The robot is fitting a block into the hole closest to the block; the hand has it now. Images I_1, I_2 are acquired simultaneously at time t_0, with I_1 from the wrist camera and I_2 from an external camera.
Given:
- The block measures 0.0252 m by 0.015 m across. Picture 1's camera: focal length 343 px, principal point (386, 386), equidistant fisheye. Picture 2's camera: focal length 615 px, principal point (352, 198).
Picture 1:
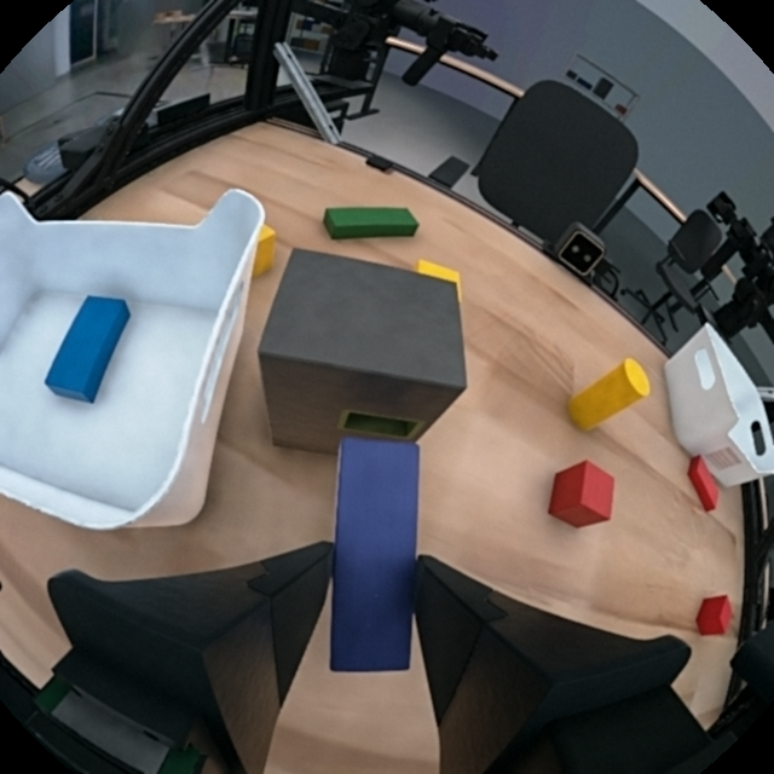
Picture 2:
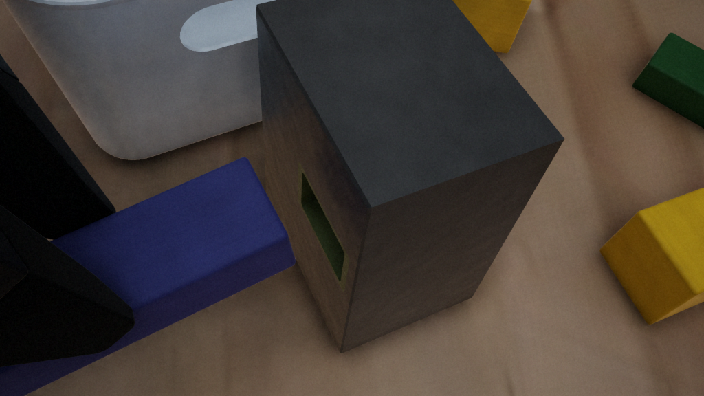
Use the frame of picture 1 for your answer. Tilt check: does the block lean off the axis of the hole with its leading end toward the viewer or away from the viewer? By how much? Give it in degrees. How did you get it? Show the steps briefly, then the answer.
If it were straight, the block would be seen about 70° from end-on
It's seen about 78° from end-on
Its rear end leans 78 - 70 = 8° away from the viewer, so its leading end points toward the viewer
So: 8° toward
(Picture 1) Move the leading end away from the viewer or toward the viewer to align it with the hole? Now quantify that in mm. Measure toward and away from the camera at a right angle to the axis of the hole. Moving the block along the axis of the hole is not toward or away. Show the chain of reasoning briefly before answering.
Picture 1: leading end at (378, 444), hole at (379, 425)
Picture 2: leading end at (272, 209), hole at (321, 226)
Let g be the gap along the axis, d the offset away from picture 1's camera, and s the offset to the right in picture 1
s ≈ -0.1 mm
In picture 1 it looks 6.4 mm out along the axis: 0.92 g + 0.4 d = 6.4
In picture 2 it looks -7.8 mm across the axis (down is positive): 0.64 d + 0.77 s = -7.8
Solving: g = 12.2 mm, d = -12.1 mm
So: 12.1 mm away
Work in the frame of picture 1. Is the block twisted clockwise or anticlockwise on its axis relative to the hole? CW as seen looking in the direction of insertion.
anticlockwise
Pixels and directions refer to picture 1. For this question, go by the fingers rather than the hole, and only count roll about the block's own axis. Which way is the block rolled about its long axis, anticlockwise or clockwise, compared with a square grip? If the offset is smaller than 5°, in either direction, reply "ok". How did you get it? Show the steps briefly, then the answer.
Across its leading end, its midline runs from (340, 440) to (414, 447)
Square in the fingers, that would run from (340, 442) to (415, 446)
So it's rolled about 9° clockwise
So: clockwise
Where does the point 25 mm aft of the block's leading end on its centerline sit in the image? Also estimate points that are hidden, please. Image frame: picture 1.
(374, 519)
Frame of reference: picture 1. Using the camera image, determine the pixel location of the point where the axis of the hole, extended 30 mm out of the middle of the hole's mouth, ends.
(374, 503)
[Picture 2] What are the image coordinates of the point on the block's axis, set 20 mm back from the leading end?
(192, 245)
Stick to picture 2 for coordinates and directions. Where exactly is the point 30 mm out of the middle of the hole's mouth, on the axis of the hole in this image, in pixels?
(207, 267)
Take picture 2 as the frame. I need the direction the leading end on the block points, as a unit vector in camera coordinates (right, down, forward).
[0.89, -0.42, 0.20]
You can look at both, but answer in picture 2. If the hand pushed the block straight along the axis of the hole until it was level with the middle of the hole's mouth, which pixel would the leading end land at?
(319, 193)
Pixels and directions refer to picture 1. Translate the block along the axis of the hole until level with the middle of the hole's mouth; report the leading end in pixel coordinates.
(380, 411)
